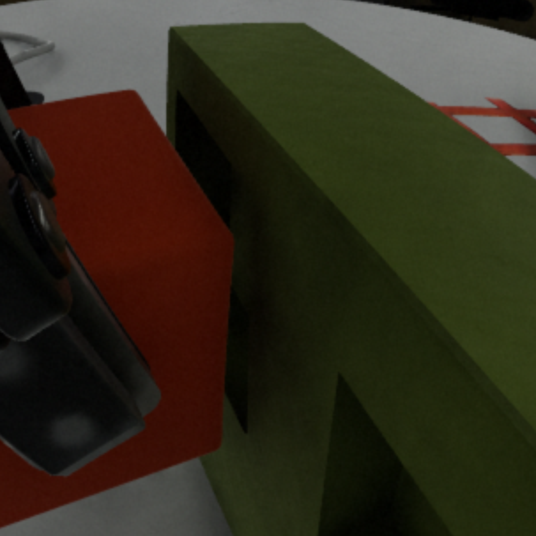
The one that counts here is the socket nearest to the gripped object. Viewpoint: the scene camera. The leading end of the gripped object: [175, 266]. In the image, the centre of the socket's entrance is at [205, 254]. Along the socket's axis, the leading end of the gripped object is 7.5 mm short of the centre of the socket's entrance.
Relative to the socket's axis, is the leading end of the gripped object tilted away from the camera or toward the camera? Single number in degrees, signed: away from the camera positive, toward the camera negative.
5
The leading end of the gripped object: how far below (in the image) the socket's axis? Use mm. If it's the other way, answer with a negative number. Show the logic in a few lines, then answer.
Leading end at [175, 266], socket at [205, 254]
Gap along the axis ≈ 7.5 mm
Pushed straight in, it lands at [214, 260]
Its miss has a component of 6.5 px down in the image
Scale that way ≈ 5.3 px/mm
Offset = 6.5 / 5.3 = 1.2 mm
Final answer: 1.2
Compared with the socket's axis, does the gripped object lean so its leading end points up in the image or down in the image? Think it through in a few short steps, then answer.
Leading end at [175, 266]
10 mm back along its center line: [123, 280]
If it were straight, that would be at [121, 276]
The difference has a component of 3.4 px down in the image
At about 5.67 px/mm, that's 3.4 / 5.67 = 0.6 mm
Its back end leans asin(0.6 / 10) = 3° that way, so its leading end points up in the image
Final answer: up
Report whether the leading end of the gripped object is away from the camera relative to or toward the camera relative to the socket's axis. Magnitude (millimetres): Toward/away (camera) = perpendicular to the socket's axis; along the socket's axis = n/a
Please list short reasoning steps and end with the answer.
Leading end at [175, 266], socket at [205, 254]
Gap along the axis ≈ 7.5 mm
Pushed straight in, it lands at [214, 260]
Its miss has a component of 7.6 px toward the camera
Scale that way ≈ 1.24 px/mm
Offset = 7.6 / 1.24 = 6.1 mm
Final answer: toward, 6.1 mm
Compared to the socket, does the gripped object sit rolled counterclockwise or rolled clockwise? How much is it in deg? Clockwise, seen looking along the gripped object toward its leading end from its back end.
clockwise, 7 degrees
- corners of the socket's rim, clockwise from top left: [176, 87], [254, 195], [247, 438], [177, 290]
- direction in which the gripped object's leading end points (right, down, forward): [0.79, -0.28, 0.55]
